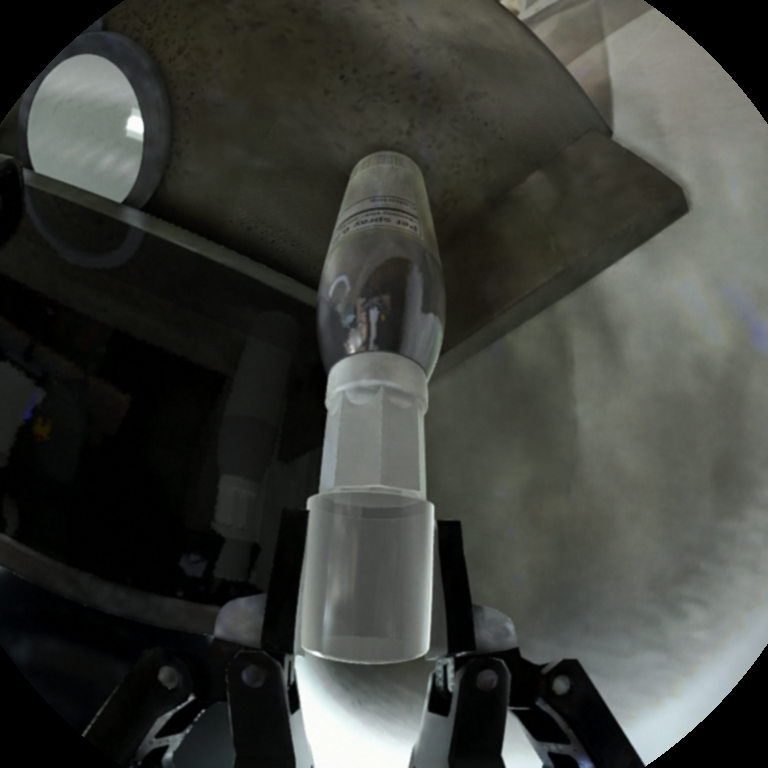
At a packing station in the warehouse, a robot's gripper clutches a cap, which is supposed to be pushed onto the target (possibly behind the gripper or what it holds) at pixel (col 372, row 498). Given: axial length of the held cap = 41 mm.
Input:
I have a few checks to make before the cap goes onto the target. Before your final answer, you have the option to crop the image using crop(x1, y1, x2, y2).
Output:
crop(250, 450, 480, 680)
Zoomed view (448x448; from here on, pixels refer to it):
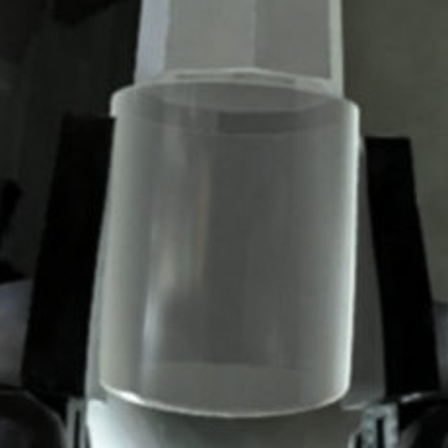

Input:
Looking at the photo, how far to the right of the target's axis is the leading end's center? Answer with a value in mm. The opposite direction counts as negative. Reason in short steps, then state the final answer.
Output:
Leading end at (234, 112), target at (239, 93)
Gap along the axis ≈ 2.3 mm
Pushed straight on, it lands at (235, 97)
Its miss has a component of 3.9 px left
Scale that way ≈ 6.91 px/mm
Offset = 3.9 / 6.91 = 0.6 mm
Answer: -0.6

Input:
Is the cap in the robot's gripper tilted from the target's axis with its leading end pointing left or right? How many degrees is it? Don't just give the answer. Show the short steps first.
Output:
Leading end at (234, 112)
30 mm back along its center line: (225, 316)
If it were straight, that would be at (228, 315)
The difference has a component of 2.3 px left
At about 7.39 px/mm, that's 2.3 / 7.39 = 0.3 mm
Its back end leans asin(0.3 / 30) = 1° that way, so its leading end points right
Answer: right, 1°

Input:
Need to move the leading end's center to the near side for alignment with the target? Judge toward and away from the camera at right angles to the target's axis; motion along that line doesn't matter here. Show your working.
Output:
Leading end at (234, 112), target at (239, 93)
Gap along the axis ≈ 2.3 mm
Pushed straight on, it lands at (235, 97)
Its miss has a component of 4.1 px to the far side
Scale that way ≈ 1.42 px/mm
Offset = 4.1 / 1.42 = 2.9 mm
Answer: yes

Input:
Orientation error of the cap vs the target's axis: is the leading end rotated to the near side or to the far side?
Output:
far side

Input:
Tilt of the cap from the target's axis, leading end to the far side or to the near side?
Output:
far side

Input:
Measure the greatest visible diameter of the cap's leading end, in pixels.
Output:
246 px

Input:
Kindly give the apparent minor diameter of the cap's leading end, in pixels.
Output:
55 px

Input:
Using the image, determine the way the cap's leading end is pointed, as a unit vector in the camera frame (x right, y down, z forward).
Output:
[0.03, -0.82, 0.58]

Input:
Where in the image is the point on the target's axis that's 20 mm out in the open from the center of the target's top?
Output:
(234, 232)
